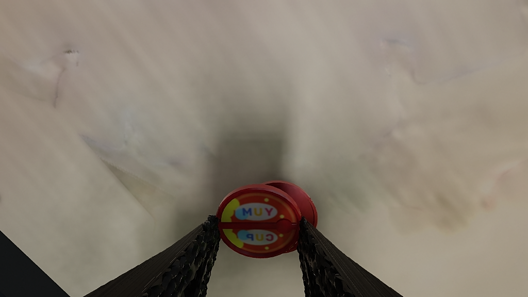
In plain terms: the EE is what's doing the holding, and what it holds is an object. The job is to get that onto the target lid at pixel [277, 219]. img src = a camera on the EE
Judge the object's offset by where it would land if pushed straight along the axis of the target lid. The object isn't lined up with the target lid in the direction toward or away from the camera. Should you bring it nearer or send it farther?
Farther
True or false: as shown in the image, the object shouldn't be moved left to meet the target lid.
True
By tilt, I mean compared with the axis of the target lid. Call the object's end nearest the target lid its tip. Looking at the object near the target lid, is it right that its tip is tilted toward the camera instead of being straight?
Yes
